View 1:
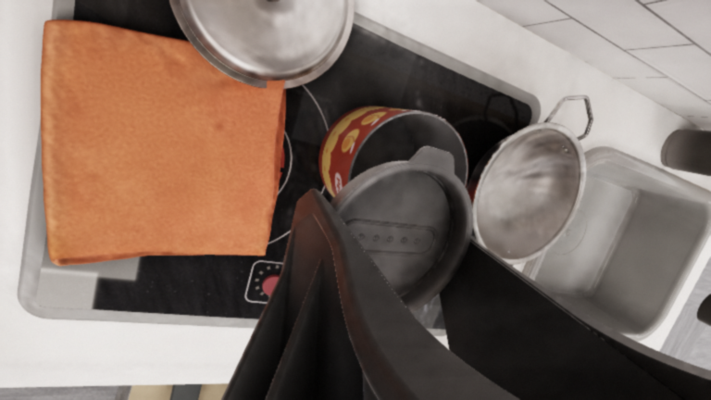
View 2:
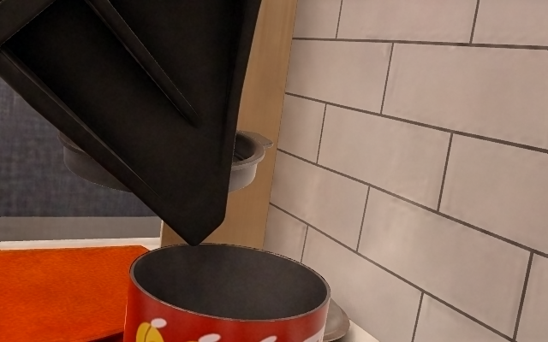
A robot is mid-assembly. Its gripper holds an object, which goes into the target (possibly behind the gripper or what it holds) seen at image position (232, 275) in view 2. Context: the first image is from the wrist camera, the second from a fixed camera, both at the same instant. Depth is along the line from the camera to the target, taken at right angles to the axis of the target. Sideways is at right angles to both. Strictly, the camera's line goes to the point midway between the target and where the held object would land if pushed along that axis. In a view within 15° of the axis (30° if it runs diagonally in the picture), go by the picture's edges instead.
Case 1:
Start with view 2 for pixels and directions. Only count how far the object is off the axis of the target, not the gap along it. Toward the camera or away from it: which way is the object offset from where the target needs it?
Away
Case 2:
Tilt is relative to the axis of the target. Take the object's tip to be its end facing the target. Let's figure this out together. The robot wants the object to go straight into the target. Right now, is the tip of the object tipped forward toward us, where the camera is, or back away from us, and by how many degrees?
Back away from us, 7 degrees.
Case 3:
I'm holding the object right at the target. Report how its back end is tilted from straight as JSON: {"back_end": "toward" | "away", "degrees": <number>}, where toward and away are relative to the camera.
{"back_end": "toward", "degrees": 7}
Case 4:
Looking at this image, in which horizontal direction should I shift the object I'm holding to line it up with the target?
To the right.
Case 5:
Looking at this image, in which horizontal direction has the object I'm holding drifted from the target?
To the left.
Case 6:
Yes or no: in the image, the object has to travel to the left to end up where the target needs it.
No
